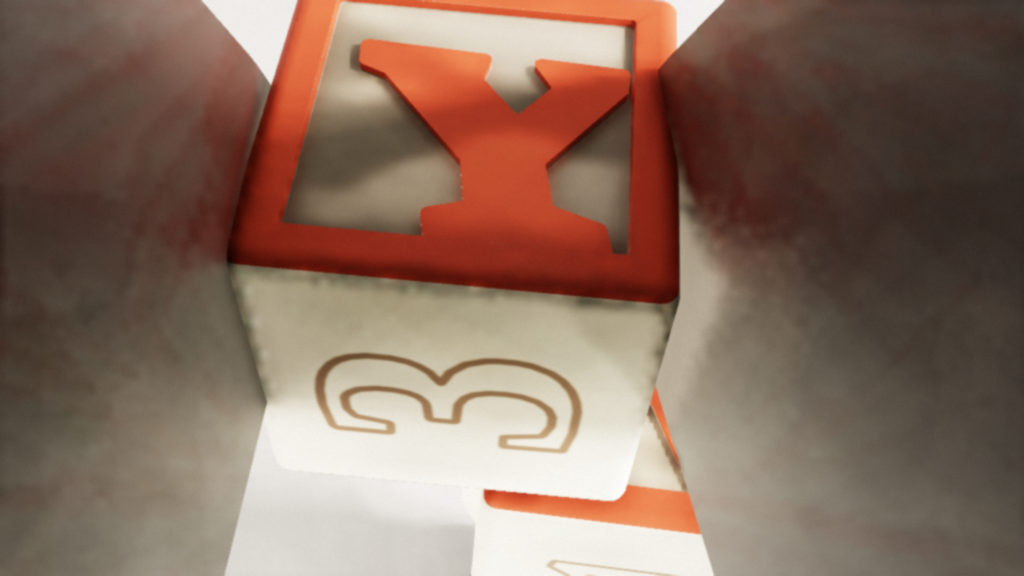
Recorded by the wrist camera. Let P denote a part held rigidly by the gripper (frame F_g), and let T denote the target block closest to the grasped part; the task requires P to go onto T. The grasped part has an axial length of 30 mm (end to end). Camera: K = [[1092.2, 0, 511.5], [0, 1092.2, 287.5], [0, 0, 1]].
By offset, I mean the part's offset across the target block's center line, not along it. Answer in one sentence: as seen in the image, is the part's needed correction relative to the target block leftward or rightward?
Its needed correction is rightward.

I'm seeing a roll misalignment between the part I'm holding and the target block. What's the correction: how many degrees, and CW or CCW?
2° CW

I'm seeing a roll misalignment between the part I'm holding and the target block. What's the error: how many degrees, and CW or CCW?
2° CCW

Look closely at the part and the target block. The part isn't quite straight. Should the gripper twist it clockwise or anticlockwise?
clockwise

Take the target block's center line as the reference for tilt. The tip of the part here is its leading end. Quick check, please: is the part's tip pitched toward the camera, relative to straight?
Yes

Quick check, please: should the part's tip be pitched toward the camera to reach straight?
No

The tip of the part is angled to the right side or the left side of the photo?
It is angled to the right side.

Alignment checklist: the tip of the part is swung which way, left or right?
right

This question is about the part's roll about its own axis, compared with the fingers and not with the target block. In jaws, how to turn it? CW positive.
-7°

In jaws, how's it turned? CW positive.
+7°

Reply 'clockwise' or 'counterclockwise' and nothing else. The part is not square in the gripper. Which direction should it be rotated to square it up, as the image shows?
counterclockwise
